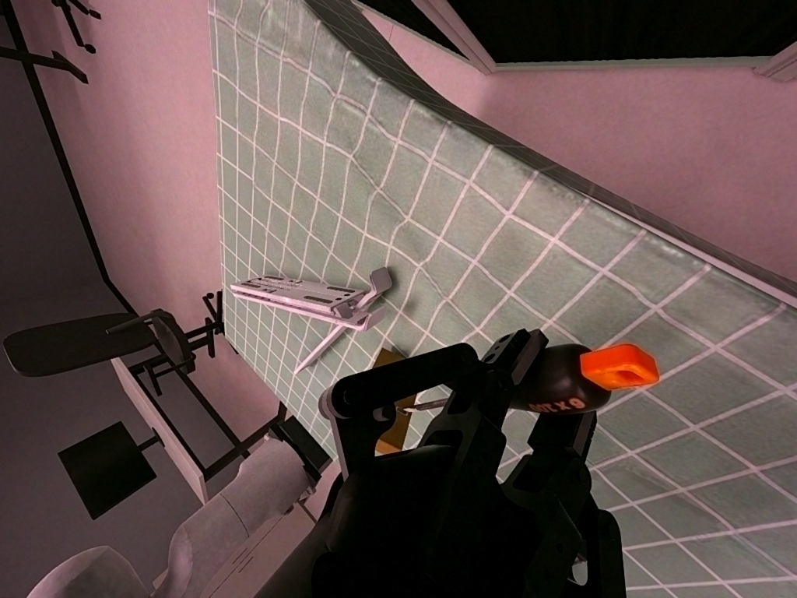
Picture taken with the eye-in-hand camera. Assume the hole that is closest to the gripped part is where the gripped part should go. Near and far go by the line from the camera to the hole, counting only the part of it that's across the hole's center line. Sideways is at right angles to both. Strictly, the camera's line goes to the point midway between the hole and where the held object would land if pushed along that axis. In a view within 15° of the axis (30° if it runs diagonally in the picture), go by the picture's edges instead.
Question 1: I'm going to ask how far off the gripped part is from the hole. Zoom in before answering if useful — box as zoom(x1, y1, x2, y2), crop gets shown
zoom(360, 340, 460, 440)
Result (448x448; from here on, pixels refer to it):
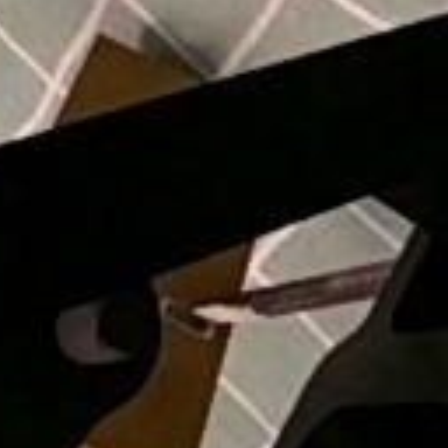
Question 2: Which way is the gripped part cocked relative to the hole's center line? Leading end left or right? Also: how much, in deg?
left, 17°
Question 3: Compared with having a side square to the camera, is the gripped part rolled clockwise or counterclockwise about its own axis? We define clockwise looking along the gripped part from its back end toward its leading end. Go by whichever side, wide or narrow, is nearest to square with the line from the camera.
clockwise
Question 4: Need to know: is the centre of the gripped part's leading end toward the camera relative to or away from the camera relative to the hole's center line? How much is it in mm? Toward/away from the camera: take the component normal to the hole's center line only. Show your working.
Leading end at [205, 314], hole at [187, 318]
Gap along the axis ≈ 7.6 mm
Pushed straight in, it lands at [192, 332]
Its miss has a component of 7.1 px toward the camera
Scale that way ≈ 3.92 px/mm
Offset = 7.1 / 3.92 = 1.8 mm
So: toward, 1.8 mm
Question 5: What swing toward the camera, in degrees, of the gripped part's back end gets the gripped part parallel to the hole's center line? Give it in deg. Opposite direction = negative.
-15
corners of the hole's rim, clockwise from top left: [167, 299], [211, 321], [207, 337], [162, 315]
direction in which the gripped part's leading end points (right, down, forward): [-0.42, 0.42, 0.80]
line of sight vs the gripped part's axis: 27°
